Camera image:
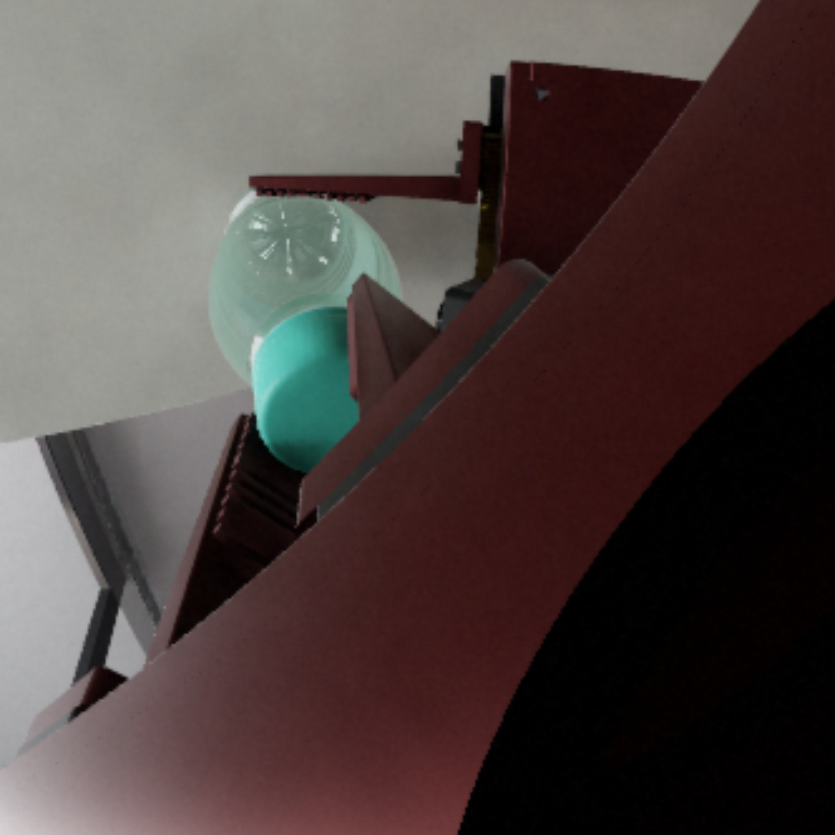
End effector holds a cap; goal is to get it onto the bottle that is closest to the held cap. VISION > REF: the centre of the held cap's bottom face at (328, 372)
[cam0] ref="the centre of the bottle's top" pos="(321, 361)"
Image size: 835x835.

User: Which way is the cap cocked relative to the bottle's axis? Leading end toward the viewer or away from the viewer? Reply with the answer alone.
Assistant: toward
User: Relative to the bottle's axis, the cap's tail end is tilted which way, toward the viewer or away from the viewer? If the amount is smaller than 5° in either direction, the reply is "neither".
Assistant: away
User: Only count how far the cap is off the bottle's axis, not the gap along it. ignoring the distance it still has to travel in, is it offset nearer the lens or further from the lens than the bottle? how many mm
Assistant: nearer the lens, 1.9 mm
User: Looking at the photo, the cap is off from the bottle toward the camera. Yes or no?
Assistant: Yes
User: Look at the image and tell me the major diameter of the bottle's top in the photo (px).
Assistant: 141
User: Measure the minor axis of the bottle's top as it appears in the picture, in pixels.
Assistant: 129
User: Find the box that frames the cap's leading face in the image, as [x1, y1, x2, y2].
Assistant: [252, 305, 401, 430]
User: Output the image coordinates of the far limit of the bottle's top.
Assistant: (338, 421)
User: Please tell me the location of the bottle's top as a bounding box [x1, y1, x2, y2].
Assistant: [250, 294, 390, 423]
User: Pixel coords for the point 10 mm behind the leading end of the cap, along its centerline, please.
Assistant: (334, 398)
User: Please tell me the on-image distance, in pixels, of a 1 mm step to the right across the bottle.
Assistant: 4.2
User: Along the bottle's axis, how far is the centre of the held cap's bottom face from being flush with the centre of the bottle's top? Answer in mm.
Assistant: 11.6 mm
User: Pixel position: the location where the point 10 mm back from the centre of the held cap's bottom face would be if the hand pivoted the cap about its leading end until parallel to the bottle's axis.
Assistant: (333, 390)
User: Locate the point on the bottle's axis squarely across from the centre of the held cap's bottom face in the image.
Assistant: (326, 380)
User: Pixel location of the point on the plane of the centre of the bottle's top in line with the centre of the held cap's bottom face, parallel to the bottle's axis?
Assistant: (322, 353)
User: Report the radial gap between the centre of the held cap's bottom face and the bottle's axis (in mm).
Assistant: 2.1
